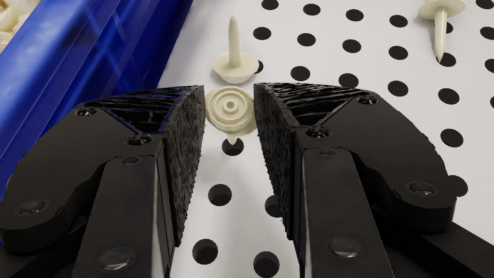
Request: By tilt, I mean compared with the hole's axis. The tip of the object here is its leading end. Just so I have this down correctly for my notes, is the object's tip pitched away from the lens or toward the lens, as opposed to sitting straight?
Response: Away
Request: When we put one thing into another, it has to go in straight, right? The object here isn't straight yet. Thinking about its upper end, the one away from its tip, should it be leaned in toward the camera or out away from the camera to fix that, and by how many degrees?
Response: Out away from the camera, 8 degrees.
